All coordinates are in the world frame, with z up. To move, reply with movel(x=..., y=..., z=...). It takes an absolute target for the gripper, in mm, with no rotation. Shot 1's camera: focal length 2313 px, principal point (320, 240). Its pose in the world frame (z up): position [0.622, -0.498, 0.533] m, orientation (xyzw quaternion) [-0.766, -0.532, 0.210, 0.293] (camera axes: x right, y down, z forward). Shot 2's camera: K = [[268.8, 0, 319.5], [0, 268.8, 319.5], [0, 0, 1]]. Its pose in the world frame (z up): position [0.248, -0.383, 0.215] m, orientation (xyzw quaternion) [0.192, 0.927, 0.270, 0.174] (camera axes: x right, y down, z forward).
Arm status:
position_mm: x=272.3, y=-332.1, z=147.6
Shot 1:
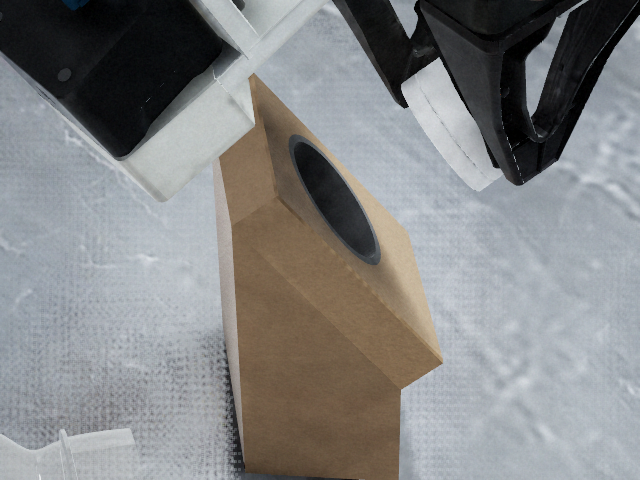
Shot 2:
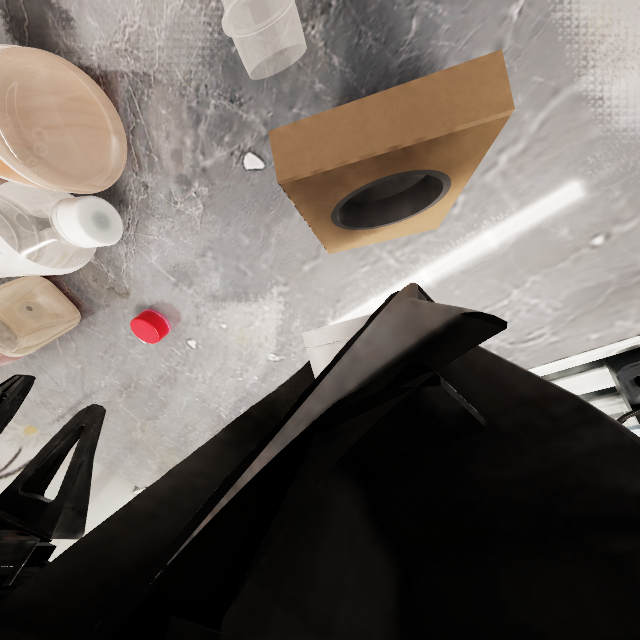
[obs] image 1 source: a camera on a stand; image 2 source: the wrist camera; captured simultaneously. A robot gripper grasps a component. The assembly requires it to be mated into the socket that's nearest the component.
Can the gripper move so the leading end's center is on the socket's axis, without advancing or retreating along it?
movel(x=258.1, y=-323.1, z=136.4)
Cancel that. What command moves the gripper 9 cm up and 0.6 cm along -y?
movel(x=272.3, y=-338.1, z=237.6)
